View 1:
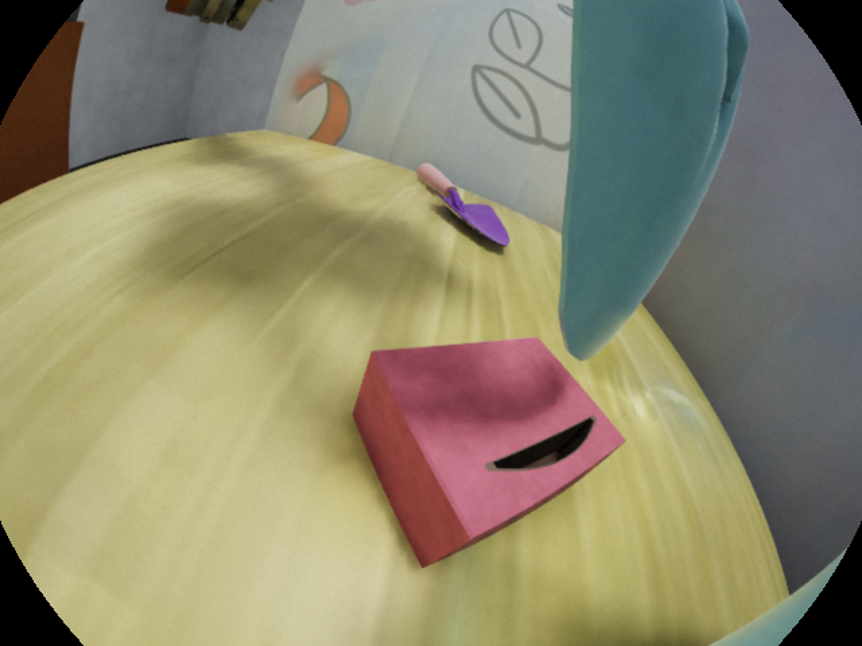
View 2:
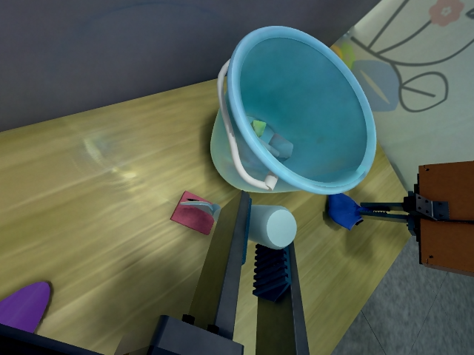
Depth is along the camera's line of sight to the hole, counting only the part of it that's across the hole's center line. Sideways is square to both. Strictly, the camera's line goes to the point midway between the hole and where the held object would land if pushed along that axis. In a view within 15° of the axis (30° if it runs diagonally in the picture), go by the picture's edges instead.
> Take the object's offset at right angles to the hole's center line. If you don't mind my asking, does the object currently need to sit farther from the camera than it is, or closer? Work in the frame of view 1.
closer

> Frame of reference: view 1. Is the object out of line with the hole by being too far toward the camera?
No

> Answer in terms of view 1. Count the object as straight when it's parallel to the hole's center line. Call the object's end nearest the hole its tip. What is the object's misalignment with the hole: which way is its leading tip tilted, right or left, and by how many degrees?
Right, 4 degrees

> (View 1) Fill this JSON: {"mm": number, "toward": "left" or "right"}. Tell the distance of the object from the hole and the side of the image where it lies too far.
{"mm": 9.7, "toward": "left"}

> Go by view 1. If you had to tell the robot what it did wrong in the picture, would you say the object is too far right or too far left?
I'd say it's too far left.
